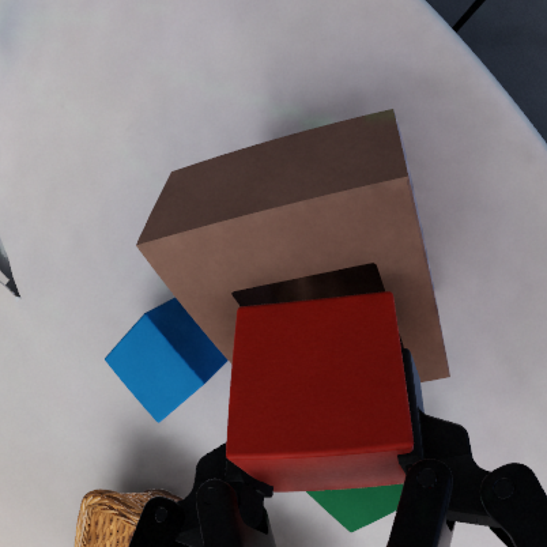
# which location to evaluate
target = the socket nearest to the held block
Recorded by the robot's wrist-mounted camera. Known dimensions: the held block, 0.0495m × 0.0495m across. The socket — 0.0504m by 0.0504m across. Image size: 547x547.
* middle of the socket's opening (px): (323, 323)
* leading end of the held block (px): (324, 337)
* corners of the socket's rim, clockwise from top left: (230, 292), (375, 262), (404, 349), (285, 368)
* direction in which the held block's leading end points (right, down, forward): [-0.07, -0.76, 0.65]
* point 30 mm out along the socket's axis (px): (322, 397)
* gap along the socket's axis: 6 mm
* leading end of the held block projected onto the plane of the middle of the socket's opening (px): (325, 323)
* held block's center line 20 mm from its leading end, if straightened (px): (324, 386)

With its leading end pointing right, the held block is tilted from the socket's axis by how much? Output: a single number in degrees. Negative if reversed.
-2.5

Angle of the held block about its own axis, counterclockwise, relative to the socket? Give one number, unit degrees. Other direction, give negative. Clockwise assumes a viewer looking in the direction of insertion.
-9.3

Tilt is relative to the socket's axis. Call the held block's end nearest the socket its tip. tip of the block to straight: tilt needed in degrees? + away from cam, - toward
+5.1°

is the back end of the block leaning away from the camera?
yes

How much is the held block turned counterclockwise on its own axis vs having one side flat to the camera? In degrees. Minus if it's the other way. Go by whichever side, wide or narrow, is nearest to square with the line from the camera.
7.7

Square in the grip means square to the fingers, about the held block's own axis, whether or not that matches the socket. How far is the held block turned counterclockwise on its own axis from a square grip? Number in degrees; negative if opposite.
-10.5
